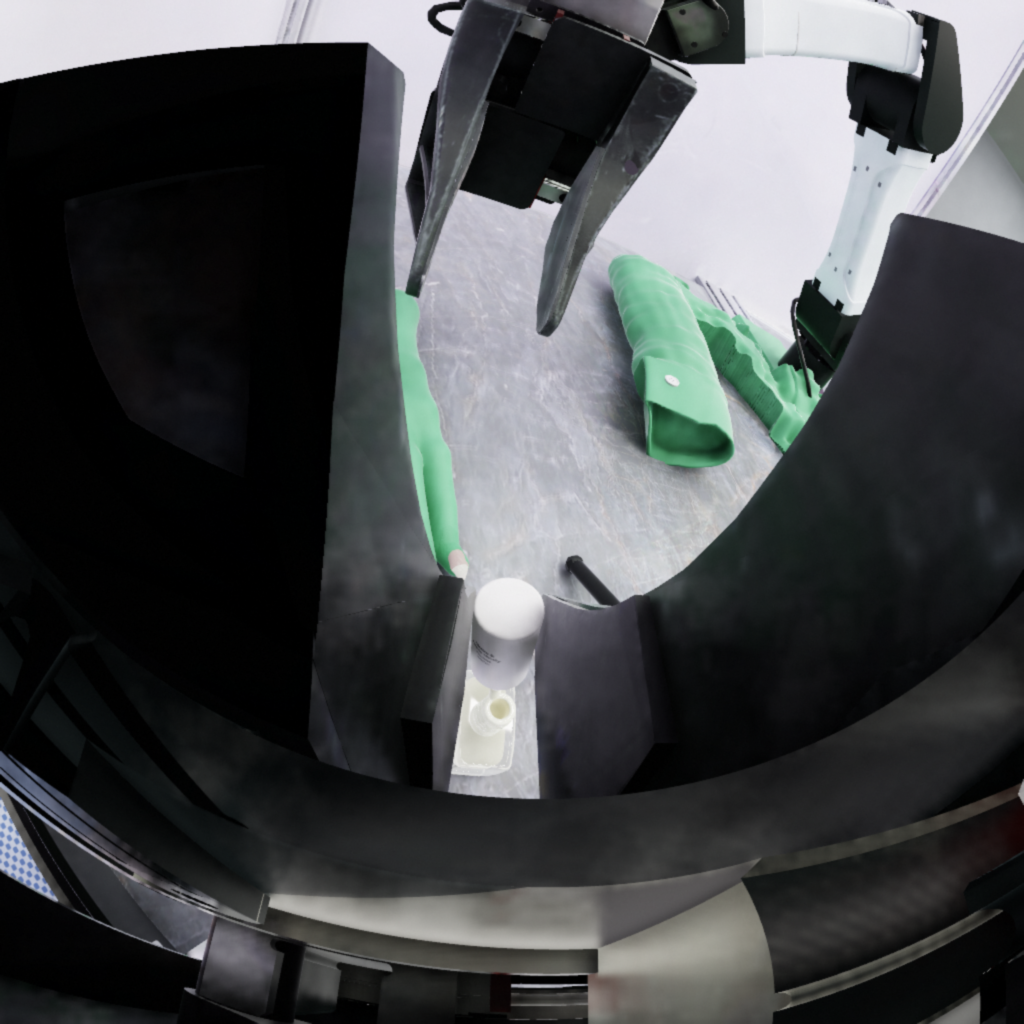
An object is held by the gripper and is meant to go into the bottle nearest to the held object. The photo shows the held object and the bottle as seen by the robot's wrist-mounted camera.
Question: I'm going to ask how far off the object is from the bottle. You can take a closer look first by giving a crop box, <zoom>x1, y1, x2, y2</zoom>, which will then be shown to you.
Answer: <zoom>430, 630, 560, 760</zoom>
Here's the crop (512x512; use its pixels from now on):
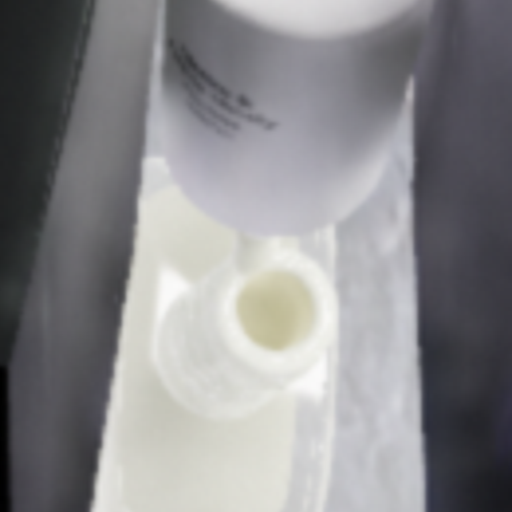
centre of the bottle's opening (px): (277, 309)
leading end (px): (252, 263)
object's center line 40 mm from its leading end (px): (288, 50)
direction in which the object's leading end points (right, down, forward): [-0.09, 0.65, 0.76]
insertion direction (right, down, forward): [-0.36, 0.59, 0.73]
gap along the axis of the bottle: 1.7 mm
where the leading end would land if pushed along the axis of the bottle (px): (245, 268)
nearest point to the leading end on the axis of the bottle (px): (284, 303)
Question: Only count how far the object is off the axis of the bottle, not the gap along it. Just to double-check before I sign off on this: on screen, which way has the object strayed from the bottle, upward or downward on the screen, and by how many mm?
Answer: Upward, 3.1 mm
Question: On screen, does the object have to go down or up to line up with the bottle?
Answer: Down
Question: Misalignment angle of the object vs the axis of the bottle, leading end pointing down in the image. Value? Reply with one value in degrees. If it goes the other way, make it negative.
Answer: +2
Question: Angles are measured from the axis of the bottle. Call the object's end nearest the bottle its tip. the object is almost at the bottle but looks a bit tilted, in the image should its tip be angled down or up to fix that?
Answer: its tip should be angled up.
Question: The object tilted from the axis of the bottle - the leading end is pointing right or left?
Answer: right
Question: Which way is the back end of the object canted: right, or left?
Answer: It's canted left.
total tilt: 16 deg
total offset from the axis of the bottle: 4.1 mm
